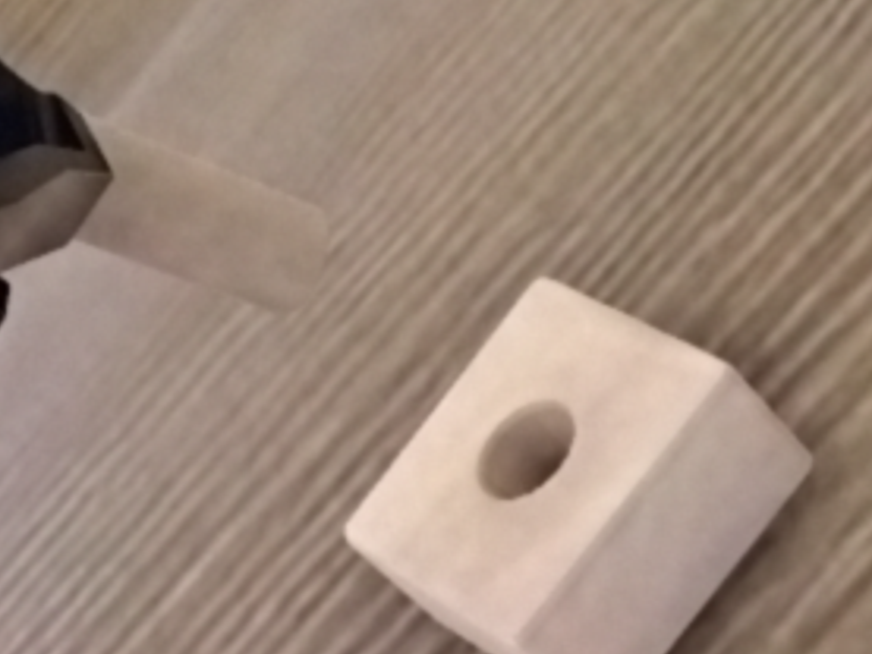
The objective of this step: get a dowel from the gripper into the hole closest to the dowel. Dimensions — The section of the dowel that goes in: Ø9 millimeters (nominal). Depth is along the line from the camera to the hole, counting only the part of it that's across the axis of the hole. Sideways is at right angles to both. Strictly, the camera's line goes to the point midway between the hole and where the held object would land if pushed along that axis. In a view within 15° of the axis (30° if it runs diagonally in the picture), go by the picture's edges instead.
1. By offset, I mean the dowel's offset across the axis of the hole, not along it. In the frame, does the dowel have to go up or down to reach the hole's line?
It has to go up in the frame.

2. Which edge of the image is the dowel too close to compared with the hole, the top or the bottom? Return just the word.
bottom

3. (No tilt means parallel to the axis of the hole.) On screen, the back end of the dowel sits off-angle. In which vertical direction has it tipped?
Down

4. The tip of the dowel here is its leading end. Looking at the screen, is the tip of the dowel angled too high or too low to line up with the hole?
Too high

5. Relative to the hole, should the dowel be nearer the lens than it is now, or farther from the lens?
Farther

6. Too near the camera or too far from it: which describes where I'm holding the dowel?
Too near the camera.

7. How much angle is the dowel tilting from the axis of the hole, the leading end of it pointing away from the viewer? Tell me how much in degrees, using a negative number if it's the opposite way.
-3

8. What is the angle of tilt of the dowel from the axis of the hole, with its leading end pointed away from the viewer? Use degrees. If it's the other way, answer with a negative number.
-3
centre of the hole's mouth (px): (523, 447)
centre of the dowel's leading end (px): (298, 261)
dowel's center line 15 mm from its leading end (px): (134, 198)
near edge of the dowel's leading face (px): (319, 283)
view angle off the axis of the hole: 51°
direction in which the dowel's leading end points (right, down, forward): [0.81, 0.21, 0.56]
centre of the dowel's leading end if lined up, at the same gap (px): (299, 227)
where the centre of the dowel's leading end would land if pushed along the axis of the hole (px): (523, 480)
